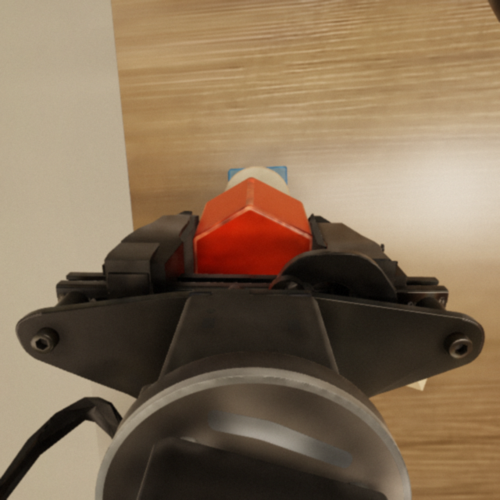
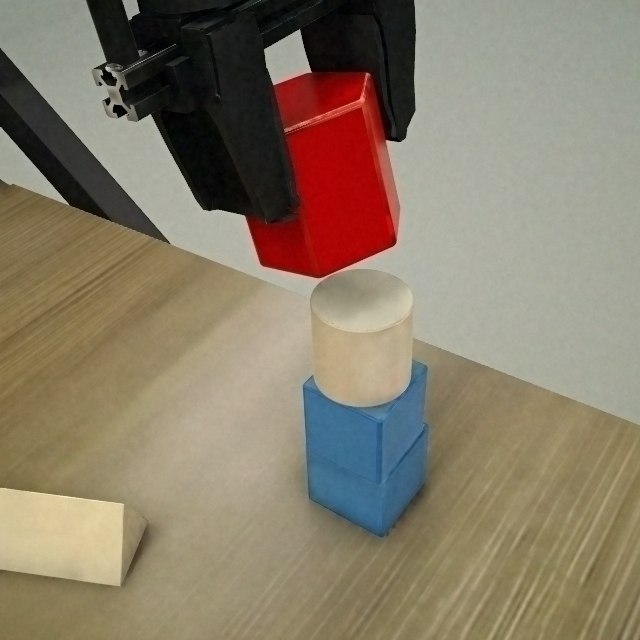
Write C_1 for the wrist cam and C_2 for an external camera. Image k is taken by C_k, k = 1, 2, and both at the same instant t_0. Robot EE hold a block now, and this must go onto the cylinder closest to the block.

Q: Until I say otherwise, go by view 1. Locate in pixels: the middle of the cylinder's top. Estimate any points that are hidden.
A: (256,200)

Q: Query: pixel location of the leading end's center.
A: (253,228)

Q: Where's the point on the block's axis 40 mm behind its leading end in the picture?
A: (251,270)

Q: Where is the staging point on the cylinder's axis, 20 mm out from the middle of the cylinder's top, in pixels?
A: (253,203)

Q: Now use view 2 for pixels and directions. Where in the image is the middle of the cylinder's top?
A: (362,298)

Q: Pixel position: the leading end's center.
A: (331,238)

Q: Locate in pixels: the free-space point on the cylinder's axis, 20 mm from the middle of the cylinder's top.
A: (362,238)

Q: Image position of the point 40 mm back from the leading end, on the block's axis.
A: (295,99)

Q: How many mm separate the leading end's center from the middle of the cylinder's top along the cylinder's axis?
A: 15.8 mm

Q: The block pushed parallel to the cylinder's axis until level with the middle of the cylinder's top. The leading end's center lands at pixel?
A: (332,284)

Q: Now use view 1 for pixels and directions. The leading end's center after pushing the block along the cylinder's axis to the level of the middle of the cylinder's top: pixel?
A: (255,224)

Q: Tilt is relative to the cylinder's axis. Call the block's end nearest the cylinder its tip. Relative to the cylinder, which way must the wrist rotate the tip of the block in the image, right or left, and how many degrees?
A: Right, 2 degrees

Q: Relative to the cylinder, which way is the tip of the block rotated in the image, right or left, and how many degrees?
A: Left, 2 degrees

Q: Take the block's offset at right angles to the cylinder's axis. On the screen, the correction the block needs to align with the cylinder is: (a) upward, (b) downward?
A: (a) upward

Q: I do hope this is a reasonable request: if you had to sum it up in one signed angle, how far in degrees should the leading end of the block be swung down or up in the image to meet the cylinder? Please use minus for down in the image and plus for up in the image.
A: -13°

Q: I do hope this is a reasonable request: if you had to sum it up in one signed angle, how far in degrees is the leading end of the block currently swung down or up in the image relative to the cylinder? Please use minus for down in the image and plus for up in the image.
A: +13°
